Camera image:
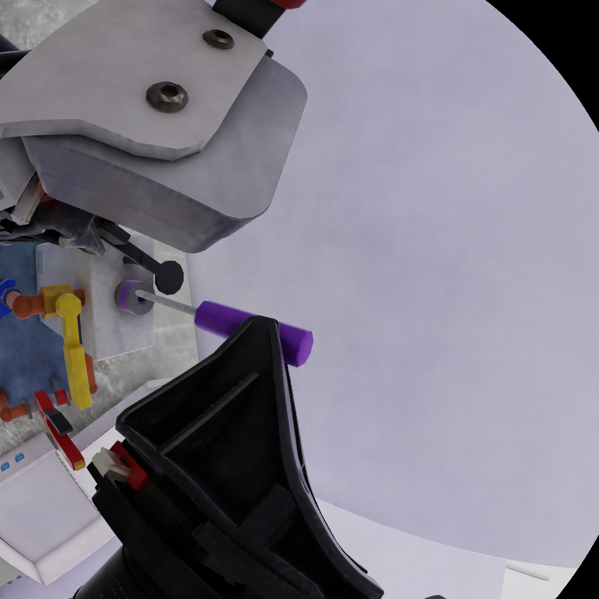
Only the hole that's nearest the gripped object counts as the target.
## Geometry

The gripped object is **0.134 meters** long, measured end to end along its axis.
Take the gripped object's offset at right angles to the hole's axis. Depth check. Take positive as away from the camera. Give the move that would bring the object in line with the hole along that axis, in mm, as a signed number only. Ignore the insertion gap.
+19.4
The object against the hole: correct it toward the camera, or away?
away
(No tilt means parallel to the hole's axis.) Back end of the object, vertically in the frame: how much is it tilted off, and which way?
4°, down
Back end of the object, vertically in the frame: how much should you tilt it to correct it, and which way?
4°, up
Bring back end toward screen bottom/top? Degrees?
Toward screen top, 4°
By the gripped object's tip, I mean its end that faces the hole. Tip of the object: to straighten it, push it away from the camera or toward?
Away
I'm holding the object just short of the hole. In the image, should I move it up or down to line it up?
down
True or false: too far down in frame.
False
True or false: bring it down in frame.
True
